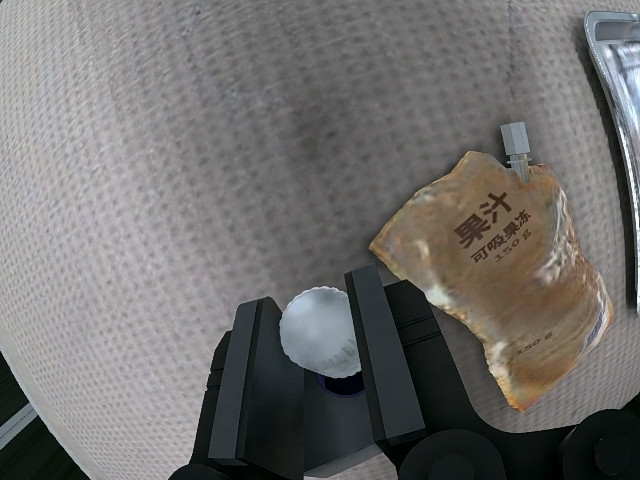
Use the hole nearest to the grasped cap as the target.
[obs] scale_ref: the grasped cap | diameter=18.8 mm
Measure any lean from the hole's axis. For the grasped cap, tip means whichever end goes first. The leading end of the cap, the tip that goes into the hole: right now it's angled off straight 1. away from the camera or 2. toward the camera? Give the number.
1
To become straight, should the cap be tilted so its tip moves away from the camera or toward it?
It should be tilted so its tip moves toward the camera.
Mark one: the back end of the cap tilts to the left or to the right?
left
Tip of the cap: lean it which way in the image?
Left
